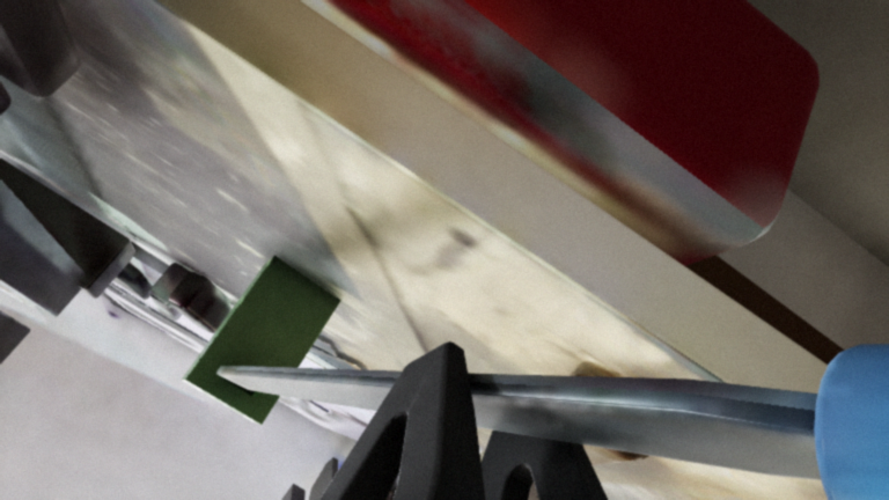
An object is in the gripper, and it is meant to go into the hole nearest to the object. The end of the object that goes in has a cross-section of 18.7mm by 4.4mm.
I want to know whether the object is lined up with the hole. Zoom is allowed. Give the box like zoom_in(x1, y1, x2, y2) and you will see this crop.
zoom_in(170, 320, 290, 440)
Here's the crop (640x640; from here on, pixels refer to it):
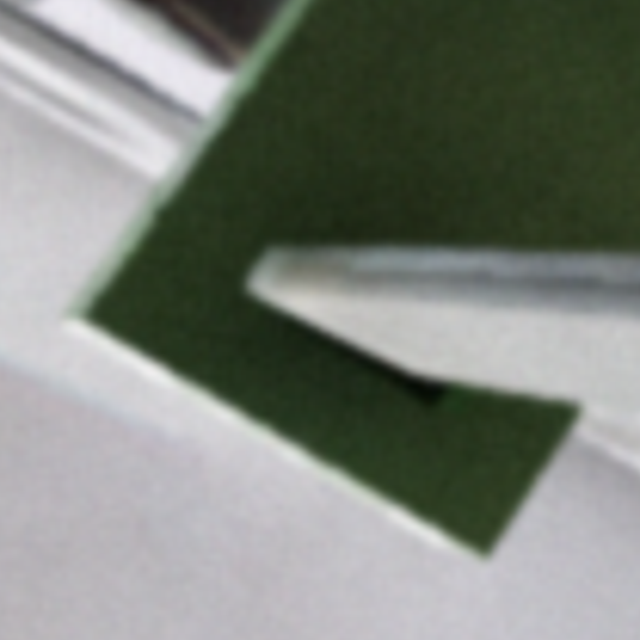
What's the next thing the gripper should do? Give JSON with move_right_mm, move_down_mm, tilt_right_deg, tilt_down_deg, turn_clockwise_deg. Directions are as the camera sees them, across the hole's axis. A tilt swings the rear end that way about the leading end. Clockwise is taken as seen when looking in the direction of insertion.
{"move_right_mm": 4.1, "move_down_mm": 2.0, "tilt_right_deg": -6, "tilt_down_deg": -2, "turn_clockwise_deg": 5}
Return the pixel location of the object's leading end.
[347, 312]
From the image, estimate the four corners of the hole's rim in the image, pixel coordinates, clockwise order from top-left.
[306, 246], [498, 364], [460, 422], [265, 305]
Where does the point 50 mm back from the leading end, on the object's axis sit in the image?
[509, 329]
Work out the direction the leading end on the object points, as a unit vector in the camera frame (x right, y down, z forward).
[-0.53, 0.15, 0.83]
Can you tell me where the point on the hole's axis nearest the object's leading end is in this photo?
[395, 335]
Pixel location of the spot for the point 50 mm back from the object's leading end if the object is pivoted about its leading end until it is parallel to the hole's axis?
[444, 311]
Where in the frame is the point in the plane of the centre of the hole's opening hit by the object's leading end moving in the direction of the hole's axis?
[337, 312]
